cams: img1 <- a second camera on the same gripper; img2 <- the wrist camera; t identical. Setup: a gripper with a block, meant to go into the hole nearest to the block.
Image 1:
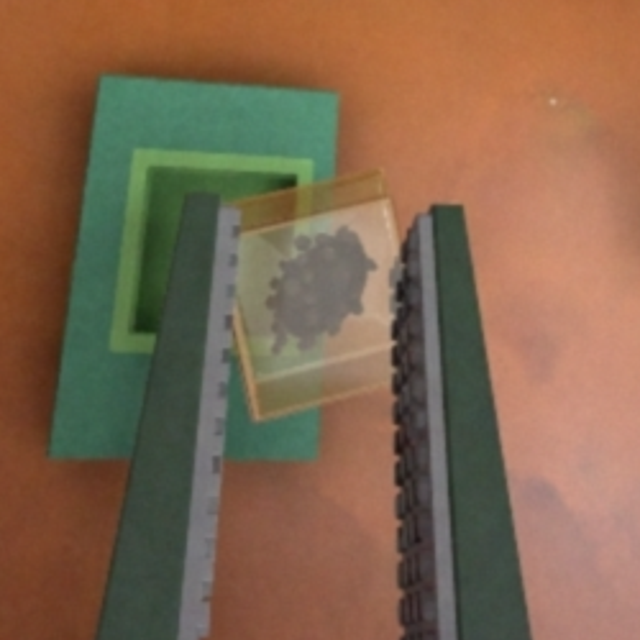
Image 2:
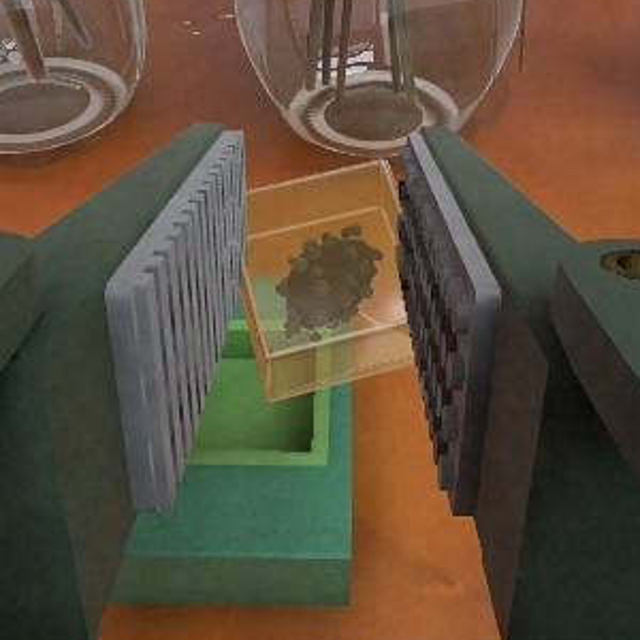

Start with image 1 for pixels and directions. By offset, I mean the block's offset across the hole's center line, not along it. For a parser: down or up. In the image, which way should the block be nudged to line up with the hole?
up
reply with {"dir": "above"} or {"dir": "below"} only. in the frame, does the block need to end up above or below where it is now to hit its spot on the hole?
{"dir": "above"}
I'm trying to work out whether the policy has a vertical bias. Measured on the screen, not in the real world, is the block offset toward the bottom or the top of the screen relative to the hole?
Bottom
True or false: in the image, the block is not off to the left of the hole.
True
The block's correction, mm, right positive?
-18 mm
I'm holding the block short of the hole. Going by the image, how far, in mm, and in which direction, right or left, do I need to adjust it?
18 mm, left
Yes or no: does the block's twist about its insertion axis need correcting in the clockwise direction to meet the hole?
Yes
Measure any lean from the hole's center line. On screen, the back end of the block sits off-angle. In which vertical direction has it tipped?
Down
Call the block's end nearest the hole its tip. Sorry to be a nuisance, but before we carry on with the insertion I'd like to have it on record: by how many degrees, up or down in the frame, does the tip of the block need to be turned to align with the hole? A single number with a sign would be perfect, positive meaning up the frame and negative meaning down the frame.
-20°
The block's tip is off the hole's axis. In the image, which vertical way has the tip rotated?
Up
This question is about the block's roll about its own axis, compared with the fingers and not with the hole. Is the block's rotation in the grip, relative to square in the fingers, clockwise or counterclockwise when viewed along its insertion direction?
Counterclockwise
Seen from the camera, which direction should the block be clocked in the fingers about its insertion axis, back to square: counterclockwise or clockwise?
clockwise
